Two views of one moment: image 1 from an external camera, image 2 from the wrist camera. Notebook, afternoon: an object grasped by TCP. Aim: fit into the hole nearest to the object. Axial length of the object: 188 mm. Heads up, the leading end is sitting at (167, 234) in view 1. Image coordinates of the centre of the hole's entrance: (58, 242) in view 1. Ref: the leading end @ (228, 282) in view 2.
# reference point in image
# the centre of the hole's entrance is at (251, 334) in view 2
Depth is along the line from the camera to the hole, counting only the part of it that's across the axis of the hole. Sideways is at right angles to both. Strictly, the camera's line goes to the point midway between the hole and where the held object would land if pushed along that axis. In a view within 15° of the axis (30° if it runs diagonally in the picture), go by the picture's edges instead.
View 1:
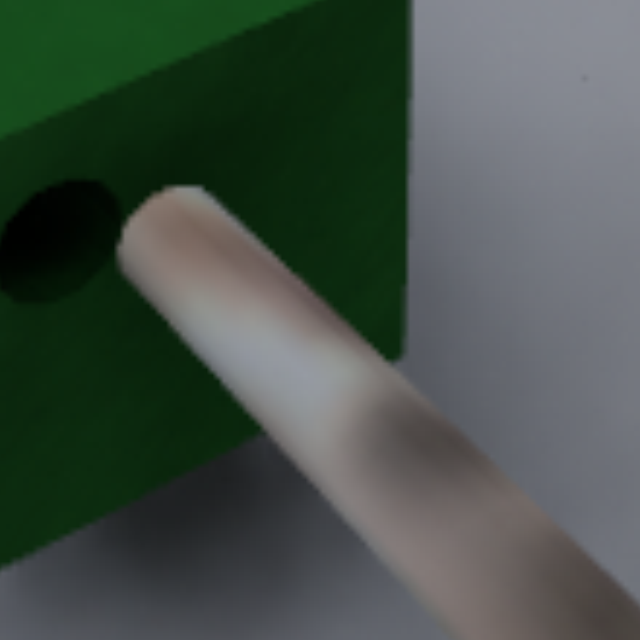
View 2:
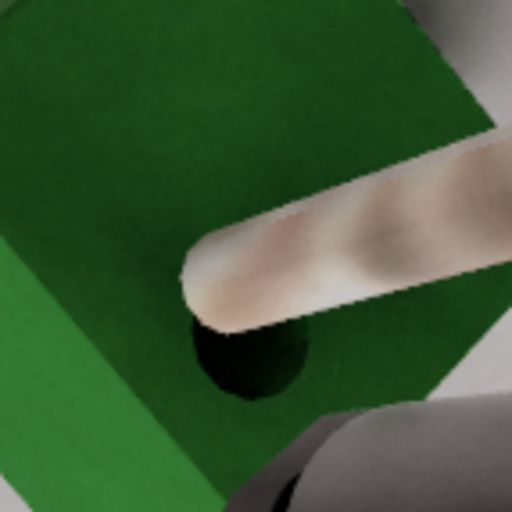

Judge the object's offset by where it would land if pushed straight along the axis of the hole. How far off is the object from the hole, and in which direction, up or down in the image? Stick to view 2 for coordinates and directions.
4.8 mm up
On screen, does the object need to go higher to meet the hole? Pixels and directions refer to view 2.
No
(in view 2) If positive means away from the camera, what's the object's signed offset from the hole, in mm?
-4.1 mm
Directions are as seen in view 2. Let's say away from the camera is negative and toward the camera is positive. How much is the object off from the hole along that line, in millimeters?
+4.1 mm
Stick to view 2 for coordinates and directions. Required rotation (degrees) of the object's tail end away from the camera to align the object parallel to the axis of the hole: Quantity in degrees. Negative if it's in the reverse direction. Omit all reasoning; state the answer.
-1
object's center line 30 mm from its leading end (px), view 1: (422, 496)
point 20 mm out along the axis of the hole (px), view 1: (208, 400)
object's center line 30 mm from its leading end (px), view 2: (430, 218)
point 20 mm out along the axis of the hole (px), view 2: (375, 299)
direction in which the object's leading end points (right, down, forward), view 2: [-0.67, 0.22, 0.71]
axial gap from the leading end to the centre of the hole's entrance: 5.8 mm
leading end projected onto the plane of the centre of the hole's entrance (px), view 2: (194, 292)
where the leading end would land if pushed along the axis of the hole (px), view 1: (125, 194)
